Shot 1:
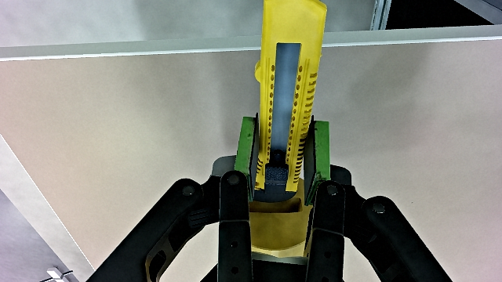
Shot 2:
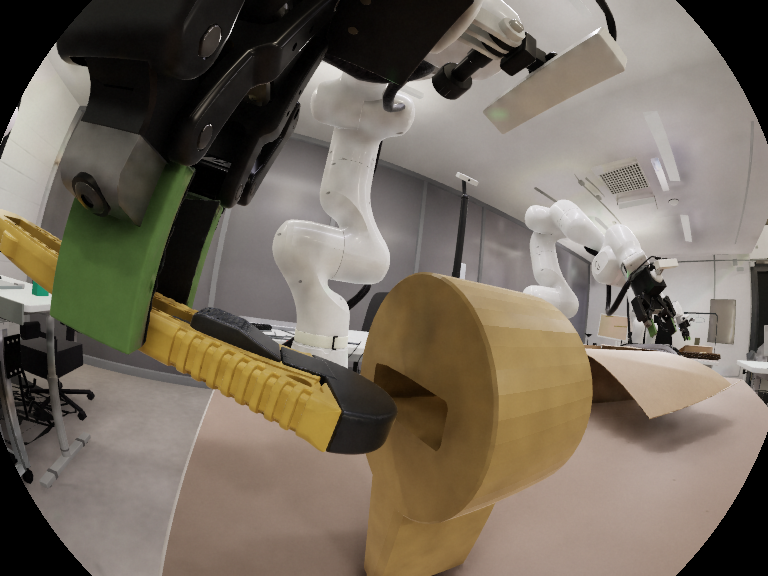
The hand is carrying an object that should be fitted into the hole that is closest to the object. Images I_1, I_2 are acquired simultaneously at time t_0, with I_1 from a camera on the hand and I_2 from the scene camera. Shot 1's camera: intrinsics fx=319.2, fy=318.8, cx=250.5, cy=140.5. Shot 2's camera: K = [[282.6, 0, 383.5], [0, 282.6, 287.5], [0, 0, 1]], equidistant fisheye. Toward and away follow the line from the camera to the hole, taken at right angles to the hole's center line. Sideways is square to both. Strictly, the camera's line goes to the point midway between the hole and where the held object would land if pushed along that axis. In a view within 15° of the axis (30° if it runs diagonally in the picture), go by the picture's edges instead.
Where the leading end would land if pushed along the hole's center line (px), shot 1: [267, 203]
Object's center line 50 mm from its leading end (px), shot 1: [268, 158]
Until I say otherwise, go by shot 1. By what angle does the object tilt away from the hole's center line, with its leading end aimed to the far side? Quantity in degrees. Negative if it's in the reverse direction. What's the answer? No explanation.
+14
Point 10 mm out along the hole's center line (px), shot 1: [272, 195]
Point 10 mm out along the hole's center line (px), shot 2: [368, 399]
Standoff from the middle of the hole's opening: 7 mm
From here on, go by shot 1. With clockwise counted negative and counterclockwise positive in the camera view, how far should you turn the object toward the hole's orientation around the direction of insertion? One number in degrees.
+4°
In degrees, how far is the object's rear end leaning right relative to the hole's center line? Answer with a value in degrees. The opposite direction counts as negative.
0
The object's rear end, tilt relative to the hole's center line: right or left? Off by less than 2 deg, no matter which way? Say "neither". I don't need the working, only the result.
neither
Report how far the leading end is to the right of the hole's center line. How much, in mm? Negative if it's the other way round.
-4
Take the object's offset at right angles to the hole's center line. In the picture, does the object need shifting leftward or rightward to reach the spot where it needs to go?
It needs shifting rightward.
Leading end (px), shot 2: [384, 409]
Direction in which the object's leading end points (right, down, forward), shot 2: [0.85, 0.38, 0.36]
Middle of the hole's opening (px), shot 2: [401, 398]
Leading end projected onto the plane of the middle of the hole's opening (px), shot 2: [406, 409]
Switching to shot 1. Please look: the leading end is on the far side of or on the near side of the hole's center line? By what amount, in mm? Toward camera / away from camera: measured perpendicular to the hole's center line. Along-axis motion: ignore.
Far side, 2 mm
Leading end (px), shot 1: [267, 197]
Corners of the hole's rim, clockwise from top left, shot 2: [376, 359], [449, 399], [438, 455], [371, 397]
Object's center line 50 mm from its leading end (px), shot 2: [192, 346]
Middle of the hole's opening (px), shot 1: [272, 205]
